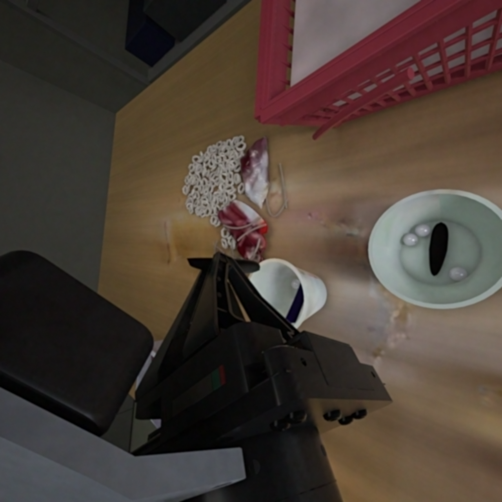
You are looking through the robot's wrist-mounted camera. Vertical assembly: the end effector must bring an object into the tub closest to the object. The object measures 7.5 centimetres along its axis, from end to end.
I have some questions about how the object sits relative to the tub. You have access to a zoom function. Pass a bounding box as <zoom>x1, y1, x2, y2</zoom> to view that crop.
<zoom>160, 150, 410, 400</zoom>
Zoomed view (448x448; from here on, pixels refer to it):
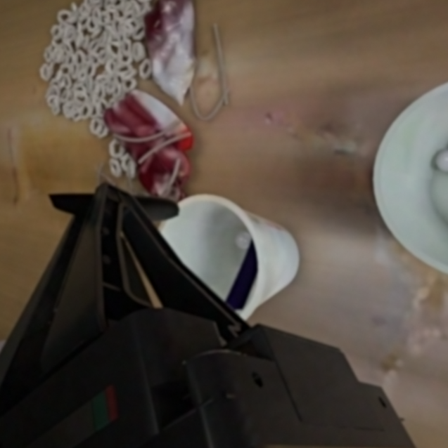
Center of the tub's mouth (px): (202, 262)
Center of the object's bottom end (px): (175, 211)
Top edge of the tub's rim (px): (199, 200)
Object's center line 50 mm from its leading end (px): (101, 206)
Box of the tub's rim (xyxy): [156, 200, 258, 327]
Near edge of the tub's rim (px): (258, 262)
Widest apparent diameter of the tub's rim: 127 px
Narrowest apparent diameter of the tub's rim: 101 px
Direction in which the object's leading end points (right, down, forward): [0.58, 0.09, 0.81]
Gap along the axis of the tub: 38 mm
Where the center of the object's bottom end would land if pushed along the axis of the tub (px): (220, 213)
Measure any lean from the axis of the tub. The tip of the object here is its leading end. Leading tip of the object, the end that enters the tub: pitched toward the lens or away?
Away
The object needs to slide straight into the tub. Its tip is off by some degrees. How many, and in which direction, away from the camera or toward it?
6 degrees, away from the camera.
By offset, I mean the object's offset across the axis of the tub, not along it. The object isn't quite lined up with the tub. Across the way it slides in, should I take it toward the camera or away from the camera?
away
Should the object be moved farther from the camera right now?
Yes
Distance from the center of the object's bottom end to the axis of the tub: 29 mm
